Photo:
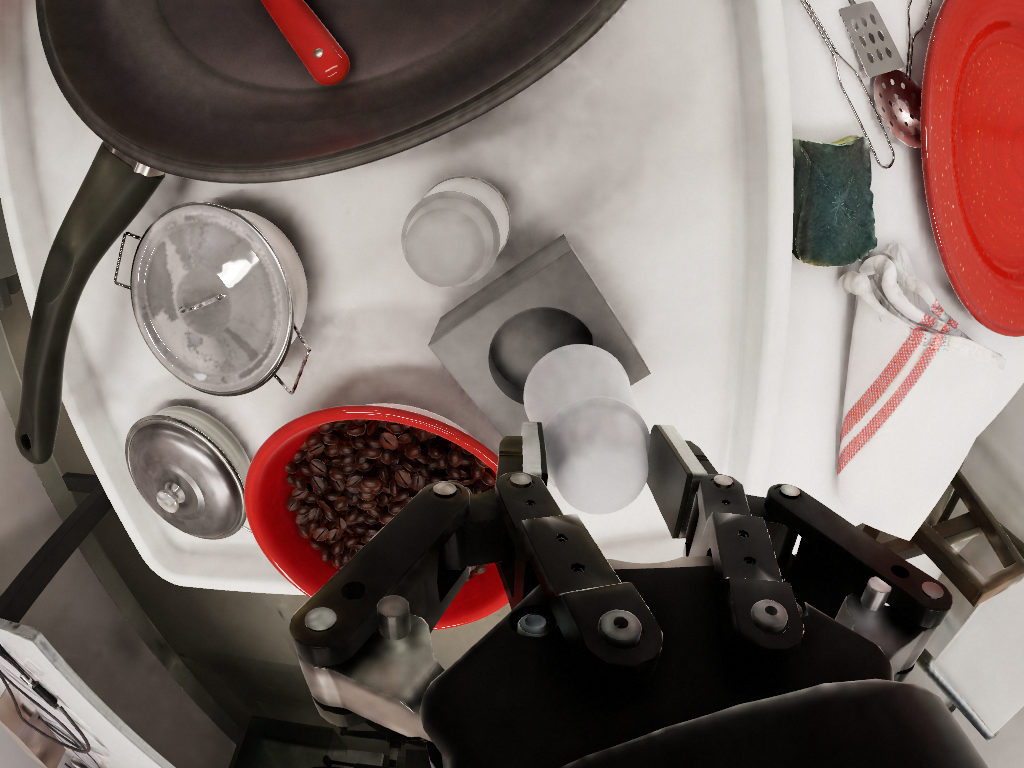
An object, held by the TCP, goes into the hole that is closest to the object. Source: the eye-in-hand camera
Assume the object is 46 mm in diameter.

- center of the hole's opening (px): (543, 359)
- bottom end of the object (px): (577, 395)
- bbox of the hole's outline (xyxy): [488, 307, 597, 407]
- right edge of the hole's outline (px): (597, 350)
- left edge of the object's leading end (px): (524, 405)
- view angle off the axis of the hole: 23°
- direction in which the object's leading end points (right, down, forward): [-0.01, -0.35, 0.94]
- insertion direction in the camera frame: [0.01, -0.43, 0.90]
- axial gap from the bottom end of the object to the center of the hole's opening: 13.7 mm
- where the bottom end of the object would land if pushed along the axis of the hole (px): (574, 381)

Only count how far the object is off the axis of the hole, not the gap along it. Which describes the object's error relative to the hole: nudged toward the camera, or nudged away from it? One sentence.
It's nudged away from the camera.

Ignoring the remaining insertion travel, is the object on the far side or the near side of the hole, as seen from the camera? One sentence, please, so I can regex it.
It is on the far side.

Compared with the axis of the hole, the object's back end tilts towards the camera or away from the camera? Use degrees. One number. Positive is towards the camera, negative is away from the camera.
+5

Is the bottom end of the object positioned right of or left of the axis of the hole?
right

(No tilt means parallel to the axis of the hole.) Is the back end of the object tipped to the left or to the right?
right

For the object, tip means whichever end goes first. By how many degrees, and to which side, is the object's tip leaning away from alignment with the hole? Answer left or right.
2 degrees, left
